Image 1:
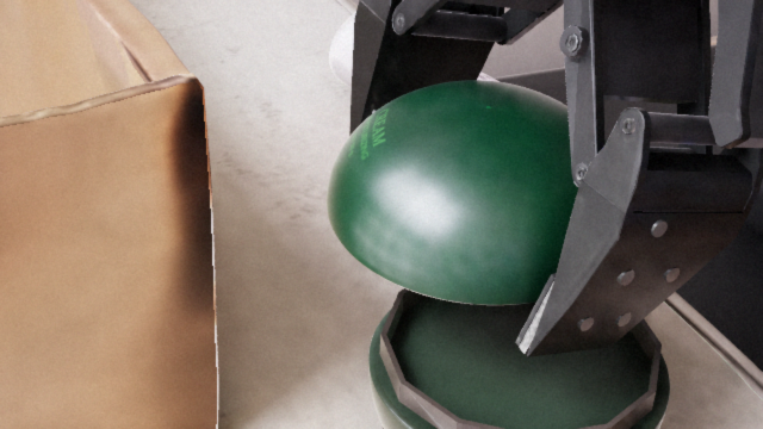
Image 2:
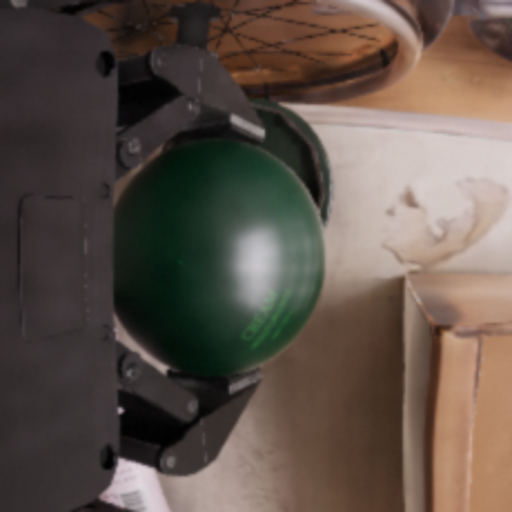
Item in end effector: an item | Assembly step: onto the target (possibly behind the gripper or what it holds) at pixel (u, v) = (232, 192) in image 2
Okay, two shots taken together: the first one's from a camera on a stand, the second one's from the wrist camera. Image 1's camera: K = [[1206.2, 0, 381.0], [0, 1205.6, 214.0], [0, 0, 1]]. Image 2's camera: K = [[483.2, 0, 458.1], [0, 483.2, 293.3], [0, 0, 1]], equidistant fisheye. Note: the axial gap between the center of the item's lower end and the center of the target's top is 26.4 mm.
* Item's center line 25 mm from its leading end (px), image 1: (487, 123)
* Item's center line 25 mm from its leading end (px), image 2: (186, 260)

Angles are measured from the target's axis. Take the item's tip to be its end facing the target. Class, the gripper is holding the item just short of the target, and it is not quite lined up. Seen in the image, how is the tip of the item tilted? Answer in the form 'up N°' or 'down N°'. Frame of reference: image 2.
down 2.7°

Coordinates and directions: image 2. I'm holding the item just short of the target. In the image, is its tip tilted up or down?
Down
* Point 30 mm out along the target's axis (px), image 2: (206, 186)
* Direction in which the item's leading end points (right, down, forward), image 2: [-0.22, -0.10, 0.97]

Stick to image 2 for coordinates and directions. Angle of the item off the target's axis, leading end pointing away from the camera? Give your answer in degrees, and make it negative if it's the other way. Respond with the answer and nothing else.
2.1

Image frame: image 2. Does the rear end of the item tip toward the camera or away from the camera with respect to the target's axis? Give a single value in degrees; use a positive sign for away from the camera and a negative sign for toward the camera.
-2.1
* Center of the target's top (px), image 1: (521, 339)
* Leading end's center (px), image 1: (478, 207)

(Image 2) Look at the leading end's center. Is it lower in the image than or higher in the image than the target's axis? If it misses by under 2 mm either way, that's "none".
Lower

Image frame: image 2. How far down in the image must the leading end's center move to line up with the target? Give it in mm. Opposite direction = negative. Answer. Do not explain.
-22.4
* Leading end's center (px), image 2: (211, 257)

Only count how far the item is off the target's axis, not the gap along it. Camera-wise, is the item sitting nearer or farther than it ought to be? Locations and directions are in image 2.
nearer
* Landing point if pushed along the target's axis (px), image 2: (233, 252)
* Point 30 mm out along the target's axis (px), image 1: (535, 241)
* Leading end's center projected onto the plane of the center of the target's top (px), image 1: (469, 291)
